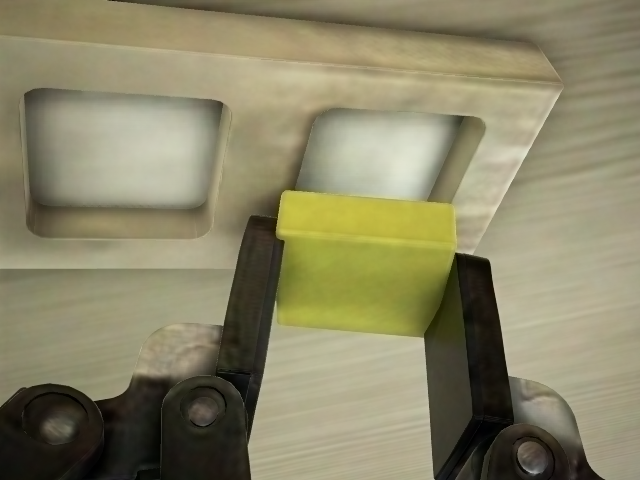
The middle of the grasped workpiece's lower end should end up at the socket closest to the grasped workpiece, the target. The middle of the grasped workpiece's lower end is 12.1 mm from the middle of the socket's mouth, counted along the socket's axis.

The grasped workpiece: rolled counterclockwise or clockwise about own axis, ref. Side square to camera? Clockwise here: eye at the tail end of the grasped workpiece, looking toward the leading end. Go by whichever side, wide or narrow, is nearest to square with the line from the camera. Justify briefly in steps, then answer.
Across its leading end, its midline runs from (281, 239) to (442, 252)
Square to the camera, that would run from (281, 241) to (442, 250)
So it's rolled about 3° clockwise
=> Clockwise

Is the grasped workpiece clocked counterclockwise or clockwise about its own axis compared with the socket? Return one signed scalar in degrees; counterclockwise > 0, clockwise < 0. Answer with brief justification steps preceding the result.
Across its leading end, its midline runs from (281, 239) to (442, 252)
Matched to the socket, that would run from (283, 229) to (438, 262)
So it's rolled about 11° counterclockwise
=> 11

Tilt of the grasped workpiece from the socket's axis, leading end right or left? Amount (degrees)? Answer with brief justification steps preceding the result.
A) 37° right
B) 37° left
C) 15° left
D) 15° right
Leading end at (361, 246)
10 mm back along its center line: (359, 286)
If it were straight, that would be at (373, 285)
The difference has a component of 13.9 px left
At about 5.31 px/mm, that's 13.9 / 5.31 = 2.6 mm
Its tail end leans asin(2.6 / 10) = 15° that way, so its leading end points right
=> D

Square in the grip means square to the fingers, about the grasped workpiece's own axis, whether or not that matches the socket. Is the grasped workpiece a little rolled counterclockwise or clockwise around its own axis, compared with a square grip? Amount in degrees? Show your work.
Across its leading end, its midline runs from (281, 239) to (442, 252)
Square in the fingers, that would run from (282, 232) to (439, 259)
So it's rolled about 8° counterclockwise
=> Counterclockwise, 8°

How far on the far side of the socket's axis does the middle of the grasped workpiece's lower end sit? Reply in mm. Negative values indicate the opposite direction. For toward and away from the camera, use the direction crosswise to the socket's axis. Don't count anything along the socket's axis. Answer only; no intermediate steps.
2.6
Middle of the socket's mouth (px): (381, 182)
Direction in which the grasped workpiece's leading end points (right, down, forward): [0.08, -0.76, 0.65]
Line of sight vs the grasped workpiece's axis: 50°
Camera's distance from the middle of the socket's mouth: 15.4 cm
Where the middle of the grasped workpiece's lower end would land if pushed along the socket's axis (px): (348, 203)
